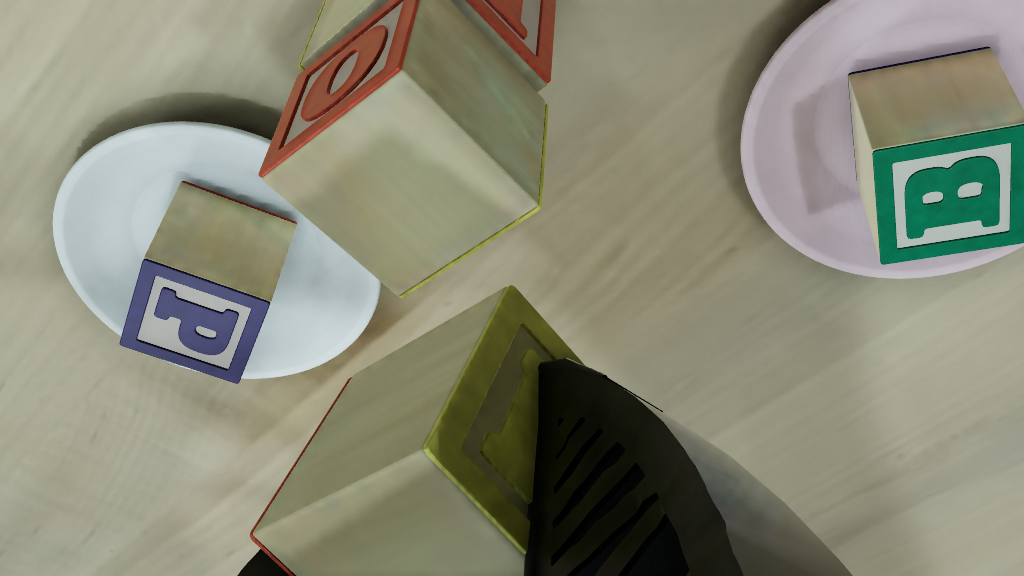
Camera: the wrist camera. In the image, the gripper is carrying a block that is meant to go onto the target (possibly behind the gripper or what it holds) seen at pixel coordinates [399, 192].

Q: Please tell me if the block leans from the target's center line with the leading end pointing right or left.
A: Right
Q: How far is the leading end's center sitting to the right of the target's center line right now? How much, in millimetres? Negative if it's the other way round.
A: 18
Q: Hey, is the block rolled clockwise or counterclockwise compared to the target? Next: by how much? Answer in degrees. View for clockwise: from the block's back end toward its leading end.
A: Counterclockwise, 2 degrees
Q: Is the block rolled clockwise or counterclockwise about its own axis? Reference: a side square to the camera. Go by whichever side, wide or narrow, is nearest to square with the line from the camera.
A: Clockwise
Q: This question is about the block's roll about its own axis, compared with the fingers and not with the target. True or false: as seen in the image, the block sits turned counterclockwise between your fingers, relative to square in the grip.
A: True
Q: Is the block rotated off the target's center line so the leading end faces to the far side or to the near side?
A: Far side
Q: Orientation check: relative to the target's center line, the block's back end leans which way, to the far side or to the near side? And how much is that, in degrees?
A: Near side, 2 degrees
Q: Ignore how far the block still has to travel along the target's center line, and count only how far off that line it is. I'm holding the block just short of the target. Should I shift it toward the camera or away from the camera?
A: I should shift it toward the camera.
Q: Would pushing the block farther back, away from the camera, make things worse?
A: Yes
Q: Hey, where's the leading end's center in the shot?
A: (500, 411)
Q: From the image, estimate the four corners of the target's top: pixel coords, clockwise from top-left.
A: (255, 176), (398, 65), (543, 209), (400, 301)
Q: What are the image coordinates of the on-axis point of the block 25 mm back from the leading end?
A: (433, 556)
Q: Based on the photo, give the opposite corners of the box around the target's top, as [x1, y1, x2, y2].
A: [255, 65, 543, 301]
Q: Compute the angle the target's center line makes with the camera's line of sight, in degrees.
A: 37 degrees
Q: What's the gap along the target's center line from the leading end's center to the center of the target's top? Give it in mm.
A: 33 mm
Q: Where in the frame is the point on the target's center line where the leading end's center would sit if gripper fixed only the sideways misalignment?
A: (363, 351)
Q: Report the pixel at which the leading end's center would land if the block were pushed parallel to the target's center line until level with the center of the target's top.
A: (515, 249)
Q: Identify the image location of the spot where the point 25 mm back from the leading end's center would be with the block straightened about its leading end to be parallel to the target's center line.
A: (484, 575)
